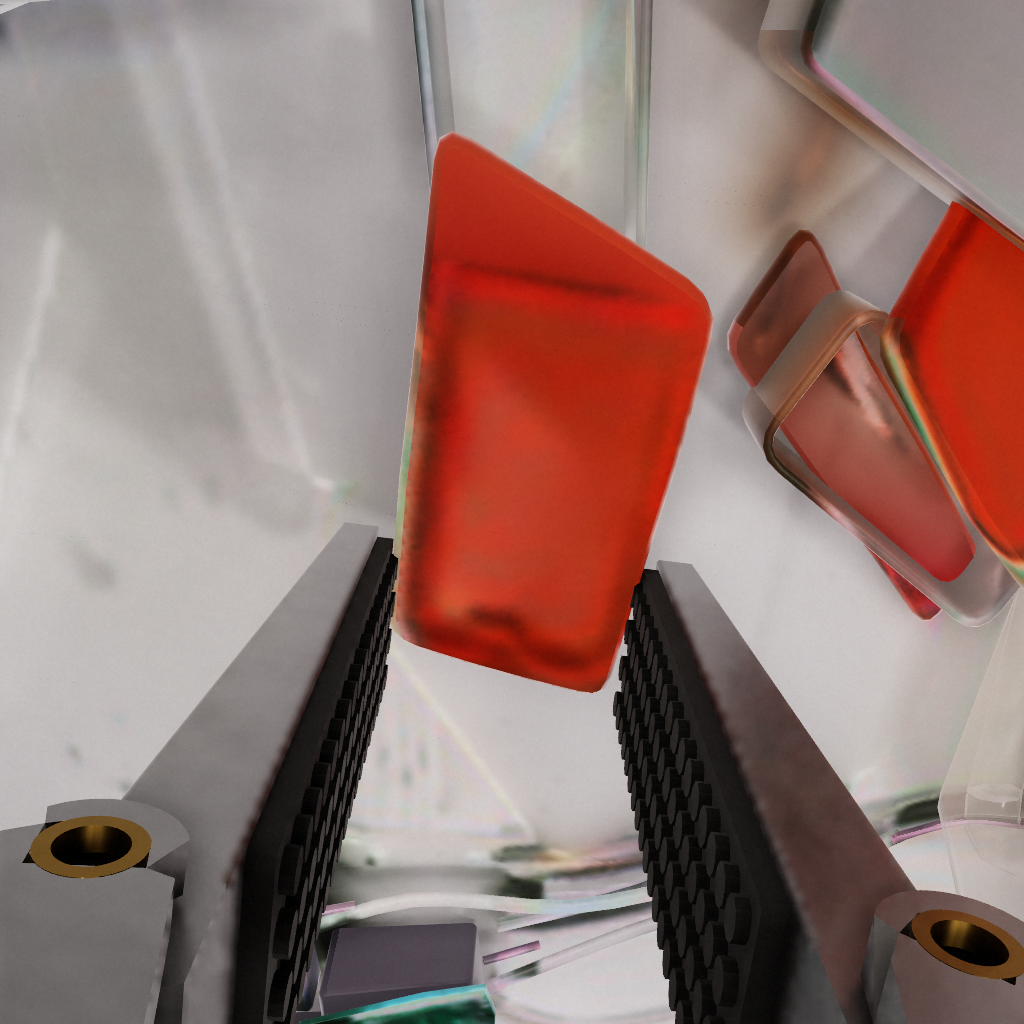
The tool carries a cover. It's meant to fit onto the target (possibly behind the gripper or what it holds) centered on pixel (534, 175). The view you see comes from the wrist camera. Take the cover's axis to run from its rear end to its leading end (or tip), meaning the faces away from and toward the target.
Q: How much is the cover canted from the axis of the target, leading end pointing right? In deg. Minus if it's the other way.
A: 0
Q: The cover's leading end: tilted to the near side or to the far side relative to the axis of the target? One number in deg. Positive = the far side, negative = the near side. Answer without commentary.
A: -7
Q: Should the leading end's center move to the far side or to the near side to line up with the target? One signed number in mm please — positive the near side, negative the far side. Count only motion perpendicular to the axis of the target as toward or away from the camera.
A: 27.8
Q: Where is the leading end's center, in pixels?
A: x=540, y=441
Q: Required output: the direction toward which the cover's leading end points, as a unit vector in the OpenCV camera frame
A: [0.03, -0.54, 0.84]
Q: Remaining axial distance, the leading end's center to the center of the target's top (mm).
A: Hard to tell when looking along the axis: roughly 0 to 14 mm. A side view would help.
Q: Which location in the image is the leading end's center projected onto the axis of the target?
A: x=532, y=196
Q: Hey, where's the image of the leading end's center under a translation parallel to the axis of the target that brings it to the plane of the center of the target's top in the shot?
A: x=541, y=404
